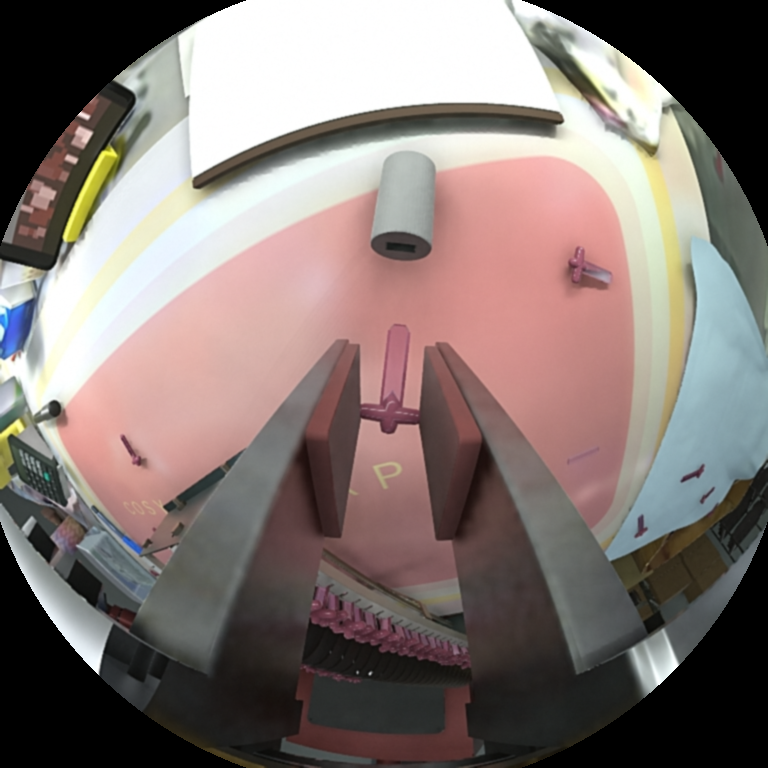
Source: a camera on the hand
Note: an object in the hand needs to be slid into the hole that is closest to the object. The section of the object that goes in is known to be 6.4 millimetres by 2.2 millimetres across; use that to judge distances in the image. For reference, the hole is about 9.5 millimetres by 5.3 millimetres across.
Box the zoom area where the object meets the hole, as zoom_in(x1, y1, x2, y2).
zoom_in(270, 160, 580, 470)
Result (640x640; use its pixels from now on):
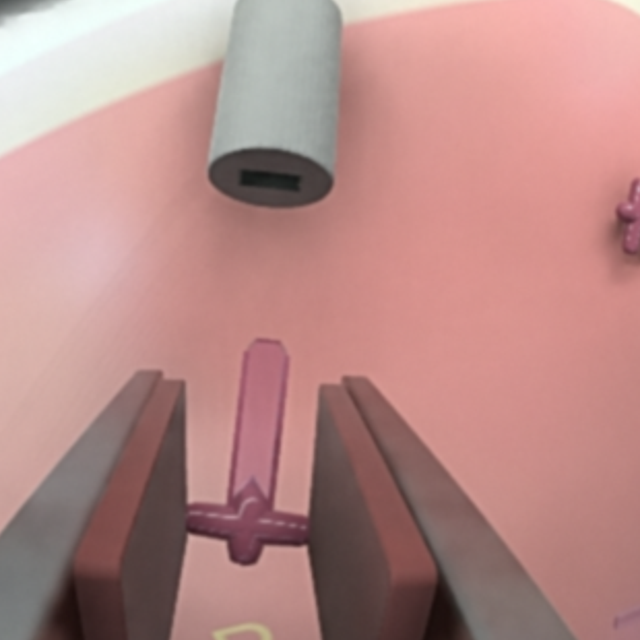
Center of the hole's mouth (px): (270, 180)
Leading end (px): (268, 341)
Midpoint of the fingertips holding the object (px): (249, 464)
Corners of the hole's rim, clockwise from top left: (240, 169), (301, 175), (298, 191), (240, 185)
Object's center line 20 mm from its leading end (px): (252, 484)
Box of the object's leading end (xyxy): [247, 337, 288, 344]
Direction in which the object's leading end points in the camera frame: [0.11, -0.99, 0.01]
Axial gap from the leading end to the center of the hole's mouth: 27.8 mm
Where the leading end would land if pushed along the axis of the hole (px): (285, 168)
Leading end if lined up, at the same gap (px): (251, 346)
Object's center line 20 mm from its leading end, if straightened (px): (252, 484)
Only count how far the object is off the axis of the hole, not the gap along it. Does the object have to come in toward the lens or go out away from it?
out
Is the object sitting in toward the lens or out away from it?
in
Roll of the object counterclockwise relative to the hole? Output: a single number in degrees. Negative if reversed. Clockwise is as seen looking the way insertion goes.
0
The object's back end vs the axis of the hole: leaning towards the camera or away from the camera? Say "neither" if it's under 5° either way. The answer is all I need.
neither
